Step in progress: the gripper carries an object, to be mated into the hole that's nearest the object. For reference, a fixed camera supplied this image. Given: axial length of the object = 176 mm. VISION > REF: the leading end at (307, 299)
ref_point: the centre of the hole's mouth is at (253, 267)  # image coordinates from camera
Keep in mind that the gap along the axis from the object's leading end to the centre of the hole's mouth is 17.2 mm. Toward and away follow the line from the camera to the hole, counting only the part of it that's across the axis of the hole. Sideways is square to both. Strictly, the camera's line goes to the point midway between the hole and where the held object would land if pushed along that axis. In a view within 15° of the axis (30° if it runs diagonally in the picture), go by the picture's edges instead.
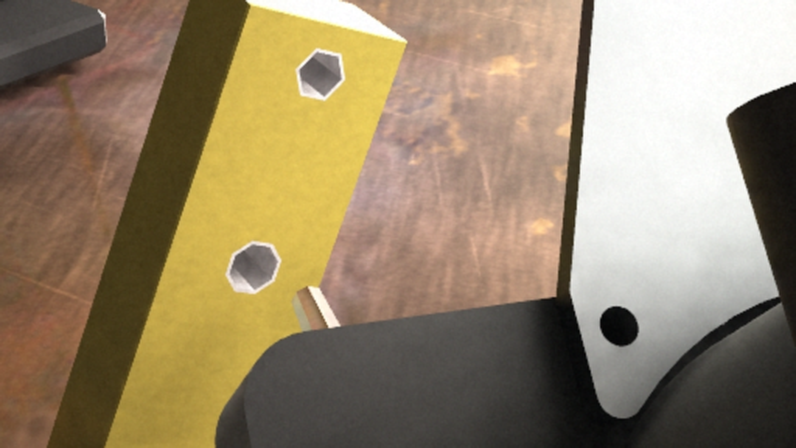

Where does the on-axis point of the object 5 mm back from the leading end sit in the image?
(315, 316)

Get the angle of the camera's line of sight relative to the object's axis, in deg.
43.2

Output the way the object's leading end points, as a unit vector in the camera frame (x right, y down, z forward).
[-0.33, -0.59, 0.74]

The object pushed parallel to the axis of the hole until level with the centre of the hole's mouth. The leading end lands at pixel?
(268, 258)

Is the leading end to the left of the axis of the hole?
no

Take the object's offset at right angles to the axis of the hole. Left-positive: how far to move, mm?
3.3 mm

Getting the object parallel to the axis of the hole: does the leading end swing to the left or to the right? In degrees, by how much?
12.6° left

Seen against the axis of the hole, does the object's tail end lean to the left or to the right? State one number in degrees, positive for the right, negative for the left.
-12.6
